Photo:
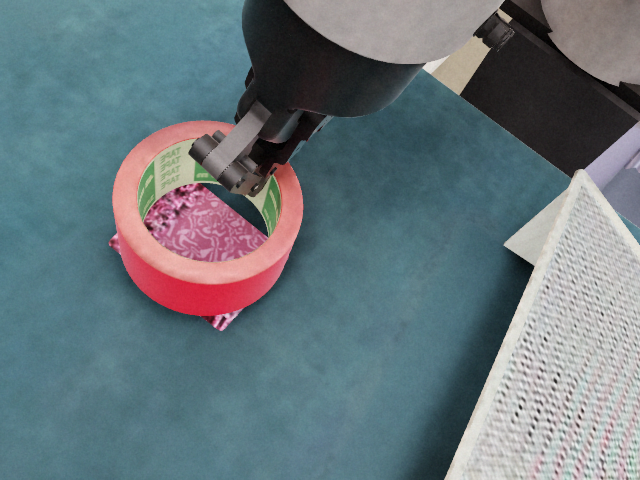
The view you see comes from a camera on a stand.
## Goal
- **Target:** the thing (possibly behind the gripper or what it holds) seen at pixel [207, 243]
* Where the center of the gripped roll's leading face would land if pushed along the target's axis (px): (205,239)
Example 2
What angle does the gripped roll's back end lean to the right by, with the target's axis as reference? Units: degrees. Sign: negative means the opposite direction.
-1
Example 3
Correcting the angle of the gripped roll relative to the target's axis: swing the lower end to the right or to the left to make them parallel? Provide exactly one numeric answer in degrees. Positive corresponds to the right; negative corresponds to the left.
-1
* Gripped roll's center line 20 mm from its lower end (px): (208,221)
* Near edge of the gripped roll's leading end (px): (193,315)
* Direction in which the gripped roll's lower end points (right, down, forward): [-0.22, 0.44, 0.87]
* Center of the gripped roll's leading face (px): (206,237)
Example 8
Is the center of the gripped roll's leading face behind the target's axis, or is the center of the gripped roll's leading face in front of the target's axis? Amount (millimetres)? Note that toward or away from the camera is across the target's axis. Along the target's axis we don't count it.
Behind, 2 mm
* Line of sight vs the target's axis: 26°
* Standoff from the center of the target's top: 3 mm
